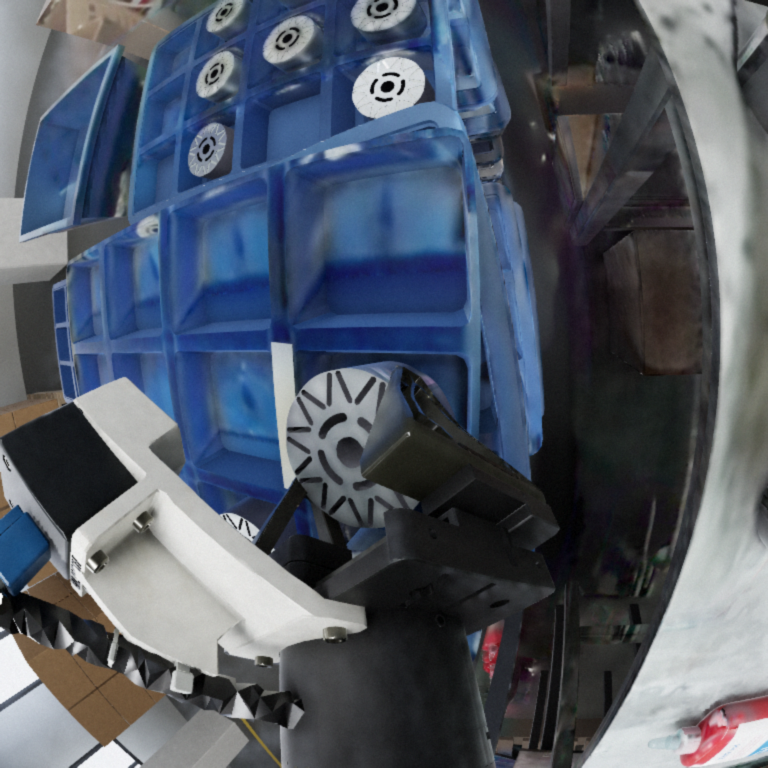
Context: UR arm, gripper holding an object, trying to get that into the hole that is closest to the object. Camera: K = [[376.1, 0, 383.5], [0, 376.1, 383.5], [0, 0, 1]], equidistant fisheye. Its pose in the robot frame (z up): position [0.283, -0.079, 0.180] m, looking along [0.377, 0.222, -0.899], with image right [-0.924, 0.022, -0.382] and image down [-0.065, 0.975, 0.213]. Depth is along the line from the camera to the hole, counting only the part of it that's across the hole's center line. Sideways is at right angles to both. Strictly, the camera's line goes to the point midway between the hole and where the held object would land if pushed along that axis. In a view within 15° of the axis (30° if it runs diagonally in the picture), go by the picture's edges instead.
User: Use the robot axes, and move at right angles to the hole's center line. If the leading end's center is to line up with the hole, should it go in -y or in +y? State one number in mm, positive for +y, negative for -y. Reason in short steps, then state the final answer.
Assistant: Move down in the image ≈ -1.9 mm, along [-0.69, 0.72, 0.00]
Move away from the camera ≈ 13.8 mm, along [0.72, 0.69, 0.00]
y: -1.9 × 0.72 + 13.8 × 0.69 = 8.2 mm
So: 8.2

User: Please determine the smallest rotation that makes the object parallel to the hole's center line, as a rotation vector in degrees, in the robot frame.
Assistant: [-5, -4, 0]

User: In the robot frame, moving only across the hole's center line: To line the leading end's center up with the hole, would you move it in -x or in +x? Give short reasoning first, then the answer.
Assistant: Move down in the image ≈ -1.9 mm, along [-0.69, 0.72, 0.00]
Move away from the camera ≈ 13.8 mm, along [0.72, 0.69, 0.00]
x: -1.9 × -0.69 + 13.8 × 0.72 = 11.2 mm
So: +x

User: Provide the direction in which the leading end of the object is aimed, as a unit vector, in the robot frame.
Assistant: [-0.07, 0.08, -0.99]

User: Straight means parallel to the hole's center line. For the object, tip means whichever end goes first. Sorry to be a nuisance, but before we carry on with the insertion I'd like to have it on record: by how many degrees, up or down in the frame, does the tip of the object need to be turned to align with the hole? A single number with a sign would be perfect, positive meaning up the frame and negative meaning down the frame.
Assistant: +6°

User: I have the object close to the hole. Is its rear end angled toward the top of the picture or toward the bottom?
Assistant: Top

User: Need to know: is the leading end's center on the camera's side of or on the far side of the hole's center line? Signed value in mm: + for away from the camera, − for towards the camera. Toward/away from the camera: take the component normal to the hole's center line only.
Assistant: -13.8

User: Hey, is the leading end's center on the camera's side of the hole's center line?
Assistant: yes

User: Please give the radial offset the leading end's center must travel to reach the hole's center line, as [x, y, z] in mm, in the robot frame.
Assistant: [11.3, 8.1, 0.0]
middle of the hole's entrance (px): (376, 437)
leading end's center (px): (389, 431)
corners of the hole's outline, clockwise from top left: (291, 349), (473, 351), (466, 526), (307, 497)
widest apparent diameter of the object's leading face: 138 px
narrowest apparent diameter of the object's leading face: 120 px
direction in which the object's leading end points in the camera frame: [0.45, -0.13, 0.89]
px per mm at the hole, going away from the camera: 1.5
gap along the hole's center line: 7.9 mm
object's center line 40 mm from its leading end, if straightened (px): (356, 460)
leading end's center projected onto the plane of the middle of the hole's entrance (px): (394, 426)
